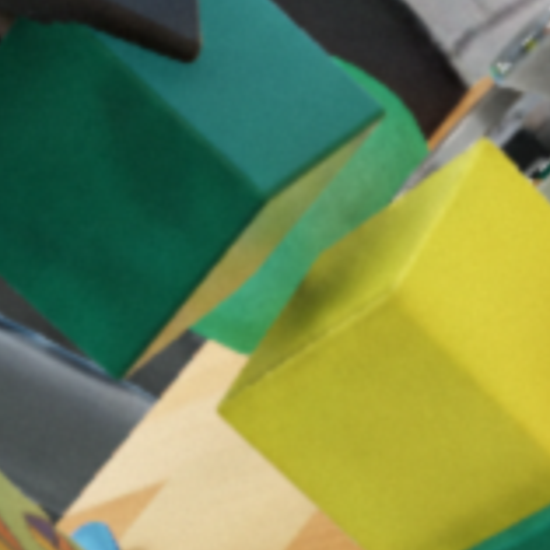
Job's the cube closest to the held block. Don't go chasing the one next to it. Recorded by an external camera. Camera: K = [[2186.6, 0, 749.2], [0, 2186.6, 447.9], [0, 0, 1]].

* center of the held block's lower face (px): [257, 245]
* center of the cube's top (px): [349, 270]
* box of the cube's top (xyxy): [209, 129, 486, 414]
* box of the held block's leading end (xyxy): [116, 110, 391, 386]
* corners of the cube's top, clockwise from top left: [316, 251], [486, 129], [388, 292], [209, 414]
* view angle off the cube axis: 79°
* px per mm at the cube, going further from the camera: 1.9
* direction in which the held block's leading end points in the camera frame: [0.72, 0.68, 0.12]
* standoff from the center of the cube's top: 8.8 mm
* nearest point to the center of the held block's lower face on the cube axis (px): [289, 211]
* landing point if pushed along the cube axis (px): [318, 303]
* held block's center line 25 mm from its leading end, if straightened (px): [73, 70]
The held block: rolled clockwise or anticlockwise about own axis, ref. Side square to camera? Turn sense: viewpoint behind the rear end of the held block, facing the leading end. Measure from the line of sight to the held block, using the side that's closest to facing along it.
clockwise
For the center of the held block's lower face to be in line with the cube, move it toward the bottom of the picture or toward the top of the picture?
up
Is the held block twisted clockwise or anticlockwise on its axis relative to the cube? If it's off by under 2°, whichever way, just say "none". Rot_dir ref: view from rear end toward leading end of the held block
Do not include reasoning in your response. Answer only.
anticlockwise
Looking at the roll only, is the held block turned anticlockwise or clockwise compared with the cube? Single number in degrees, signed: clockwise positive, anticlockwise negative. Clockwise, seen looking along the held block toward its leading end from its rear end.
-9
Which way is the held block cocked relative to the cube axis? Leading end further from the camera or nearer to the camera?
nearer
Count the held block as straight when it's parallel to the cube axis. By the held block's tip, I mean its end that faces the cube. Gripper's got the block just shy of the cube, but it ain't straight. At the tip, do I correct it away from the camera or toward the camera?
Away
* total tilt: 15°
